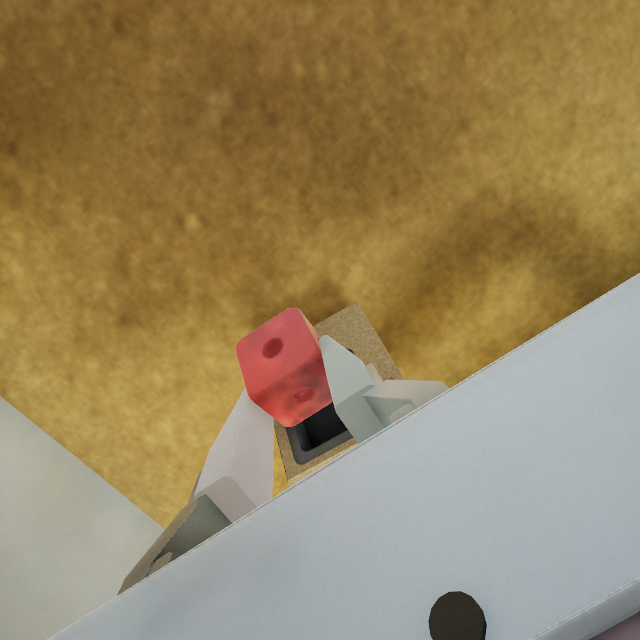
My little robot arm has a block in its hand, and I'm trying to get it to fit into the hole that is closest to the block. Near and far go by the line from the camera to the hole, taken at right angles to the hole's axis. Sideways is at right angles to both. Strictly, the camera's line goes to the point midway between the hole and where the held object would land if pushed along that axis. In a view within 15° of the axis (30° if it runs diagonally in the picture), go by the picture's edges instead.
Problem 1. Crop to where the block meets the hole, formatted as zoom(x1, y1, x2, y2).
zoom(270, 290, 460, 480)
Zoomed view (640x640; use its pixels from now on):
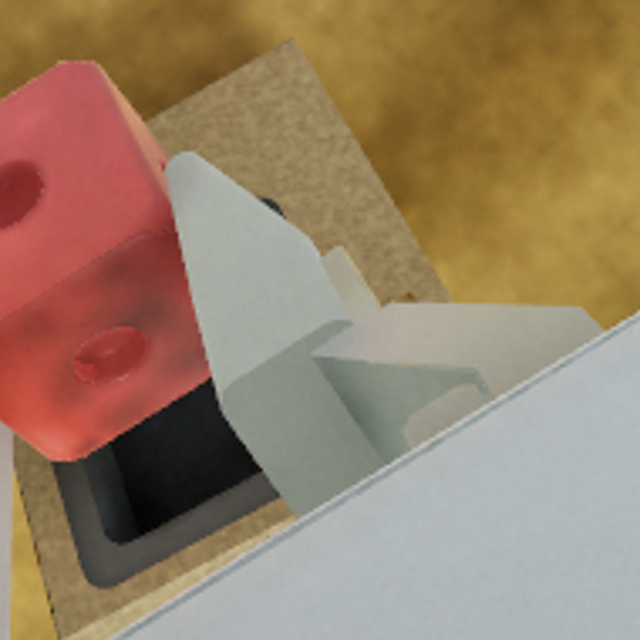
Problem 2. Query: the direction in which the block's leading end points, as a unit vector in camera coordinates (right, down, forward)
[0.42, 0.57, 0.70]
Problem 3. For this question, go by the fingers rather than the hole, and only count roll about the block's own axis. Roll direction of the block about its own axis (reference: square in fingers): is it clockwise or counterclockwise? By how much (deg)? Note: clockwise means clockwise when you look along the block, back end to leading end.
0°
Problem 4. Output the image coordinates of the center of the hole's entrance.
[186, 378]
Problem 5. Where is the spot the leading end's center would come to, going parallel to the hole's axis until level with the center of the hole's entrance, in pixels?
[168, 361]
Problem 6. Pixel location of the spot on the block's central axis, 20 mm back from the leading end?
[59, 247]
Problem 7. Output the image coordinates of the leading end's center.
[129, 318]
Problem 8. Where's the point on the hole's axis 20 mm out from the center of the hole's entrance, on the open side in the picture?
[127, 312]
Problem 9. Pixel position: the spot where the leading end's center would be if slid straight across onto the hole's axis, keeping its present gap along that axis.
[148, 335]
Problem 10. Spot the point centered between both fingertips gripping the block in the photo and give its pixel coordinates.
[87, 283]
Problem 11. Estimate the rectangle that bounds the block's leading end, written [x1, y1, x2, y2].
[2, 178, 275, 476]
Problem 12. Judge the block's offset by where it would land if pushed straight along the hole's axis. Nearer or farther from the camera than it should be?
farther
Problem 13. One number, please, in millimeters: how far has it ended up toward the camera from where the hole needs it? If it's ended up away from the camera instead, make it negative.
-4 mm
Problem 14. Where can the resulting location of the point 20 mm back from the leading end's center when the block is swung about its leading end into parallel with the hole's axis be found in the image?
[62, 245]
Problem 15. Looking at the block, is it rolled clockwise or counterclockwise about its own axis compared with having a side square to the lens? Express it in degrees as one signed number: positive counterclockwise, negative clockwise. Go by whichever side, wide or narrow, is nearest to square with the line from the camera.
-16
